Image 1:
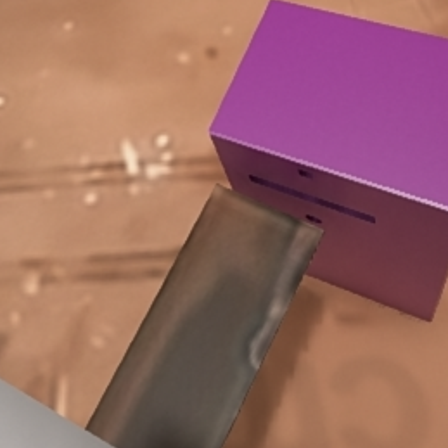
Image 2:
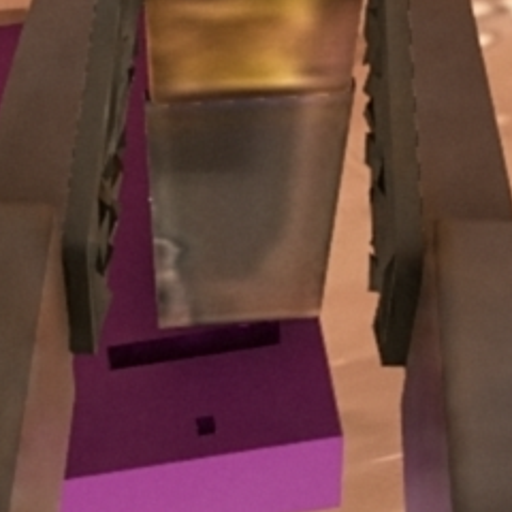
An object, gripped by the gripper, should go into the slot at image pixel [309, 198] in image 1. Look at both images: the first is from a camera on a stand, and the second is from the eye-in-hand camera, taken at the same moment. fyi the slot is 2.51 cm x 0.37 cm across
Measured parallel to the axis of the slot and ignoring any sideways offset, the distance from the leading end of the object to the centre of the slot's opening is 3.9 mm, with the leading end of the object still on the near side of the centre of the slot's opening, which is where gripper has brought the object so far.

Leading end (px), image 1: (269, 206)
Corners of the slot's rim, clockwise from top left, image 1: (248, 174), (375, 217), (375, 224), (250, 181)
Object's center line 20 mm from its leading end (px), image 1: (223, 297)
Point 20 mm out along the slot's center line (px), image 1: (270, 294)
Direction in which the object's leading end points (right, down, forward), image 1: [0.48, -0.82, 0.30]
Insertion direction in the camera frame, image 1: [0.43, -0.85, 0.30]
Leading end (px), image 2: (239, 317)
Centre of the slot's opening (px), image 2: (194, 345)
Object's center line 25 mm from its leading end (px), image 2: (243, 240)
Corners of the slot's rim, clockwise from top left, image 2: (105, 346), (278, 319), (283, 343), (108, 371)
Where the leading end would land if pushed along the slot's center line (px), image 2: (240, 328)
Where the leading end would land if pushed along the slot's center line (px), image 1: (276, 189)

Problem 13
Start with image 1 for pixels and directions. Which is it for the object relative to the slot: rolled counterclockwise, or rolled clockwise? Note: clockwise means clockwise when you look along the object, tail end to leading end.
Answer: Clockwise

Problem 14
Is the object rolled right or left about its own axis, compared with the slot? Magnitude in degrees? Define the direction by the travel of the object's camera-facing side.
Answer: 4° right

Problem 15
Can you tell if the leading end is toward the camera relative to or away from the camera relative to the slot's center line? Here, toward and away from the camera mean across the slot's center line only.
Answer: Away

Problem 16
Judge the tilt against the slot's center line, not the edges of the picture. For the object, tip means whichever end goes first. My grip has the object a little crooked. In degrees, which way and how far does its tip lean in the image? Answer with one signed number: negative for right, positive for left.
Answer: -3°

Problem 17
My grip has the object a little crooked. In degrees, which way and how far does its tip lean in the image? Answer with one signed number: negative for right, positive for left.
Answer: -3°

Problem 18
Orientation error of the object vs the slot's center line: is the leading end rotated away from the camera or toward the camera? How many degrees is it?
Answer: 1° away

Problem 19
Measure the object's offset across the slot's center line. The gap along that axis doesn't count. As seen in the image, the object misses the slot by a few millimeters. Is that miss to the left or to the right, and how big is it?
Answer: To the left, 6 mm

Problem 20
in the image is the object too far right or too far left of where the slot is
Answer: too far left
